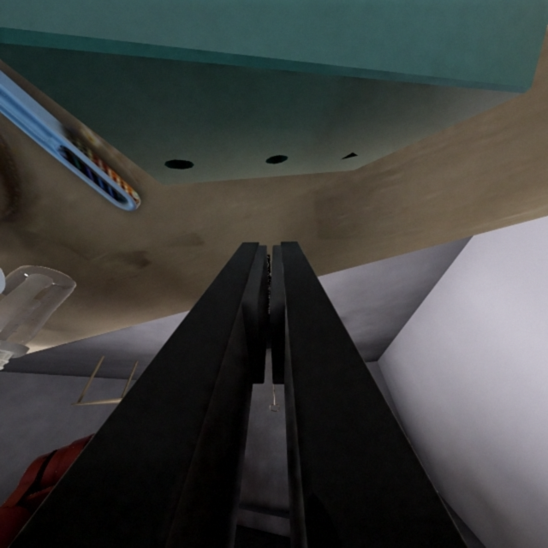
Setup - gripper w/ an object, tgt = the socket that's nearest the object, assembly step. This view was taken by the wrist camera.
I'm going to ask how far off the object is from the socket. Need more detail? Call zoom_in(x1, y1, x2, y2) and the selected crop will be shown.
zoom_in(160, 110, 360, 310)
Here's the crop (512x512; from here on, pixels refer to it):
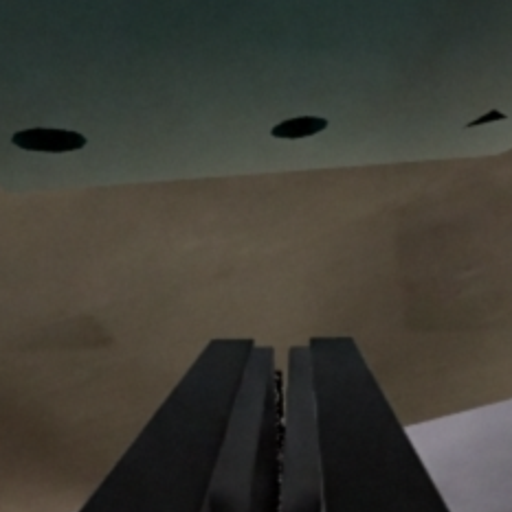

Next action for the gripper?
Swing the object's back end 7° right and 14° toward the camera, pivoting on its leading end. Move the object 7.3 mm right. Then guide it straight in.

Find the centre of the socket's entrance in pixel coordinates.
(299, 128)

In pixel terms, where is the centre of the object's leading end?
(278, 370)

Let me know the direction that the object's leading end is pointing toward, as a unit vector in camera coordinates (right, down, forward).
[-0.02, -0.85, -0.53]

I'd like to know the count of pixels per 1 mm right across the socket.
7.9

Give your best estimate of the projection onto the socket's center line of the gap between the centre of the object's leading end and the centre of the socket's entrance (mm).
30.3

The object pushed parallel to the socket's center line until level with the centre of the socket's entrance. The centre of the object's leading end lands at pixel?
(242, 137)
